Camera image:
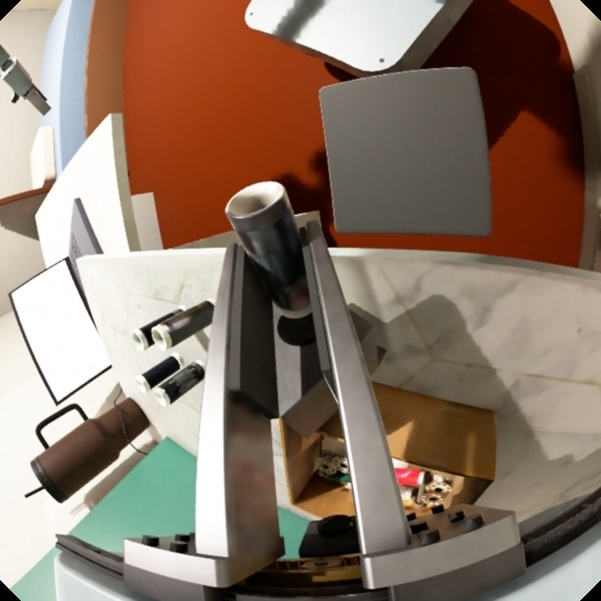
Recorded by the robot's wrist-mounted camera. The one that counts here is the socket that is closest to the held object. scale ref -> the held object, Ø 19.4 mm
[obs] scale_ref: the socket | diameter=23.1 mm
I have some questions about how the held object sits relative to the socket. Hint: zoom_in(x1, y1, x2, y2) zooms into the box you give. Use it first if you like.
zoom_in(190, 150, 420, 380)
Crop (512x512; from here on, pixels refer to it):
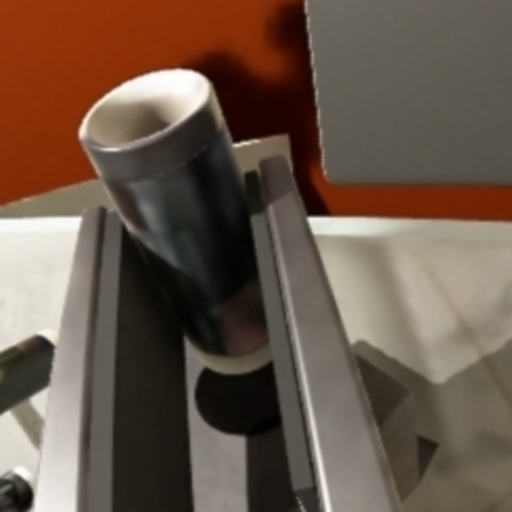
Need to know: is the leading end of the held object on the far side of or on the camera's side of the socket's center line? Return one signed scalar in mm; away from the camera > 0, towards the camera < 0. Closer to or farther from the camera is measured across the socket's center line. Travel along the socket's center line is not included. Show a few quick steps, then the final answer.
Leading end at (242, 332), socket at (250, 384)
Gap along the axis ≈ 9.3 mm
Pushed straight in, it lands at (254, 361)
Its miss has a component of 20.0 px away from the camera
Scale that way ≈ 3.94 px/mm
Offset = 20.0 / 3.94 = 5.1 mm
Final answer: 5.1
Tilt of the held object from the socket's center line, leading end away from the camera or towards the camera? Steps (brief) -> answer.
Leading end at (242, 332)
50 mm back along its center line: (147, 115)
If it were straight, that would be at (147, 111)
The difference has a component of 4.3 px towards the camera
At about 3.16 px/mm, that's 4.3 / 3.16 = 1.4 mm
Its tail end leans asin(1.4 / 50) = 2° that way, so its leading end points away from the camera
Final answer: away
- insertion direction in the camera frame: [0.26, 0.61, 0.75]
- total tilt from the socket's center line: 2°
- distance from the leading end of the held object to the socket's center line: 5.7 mm
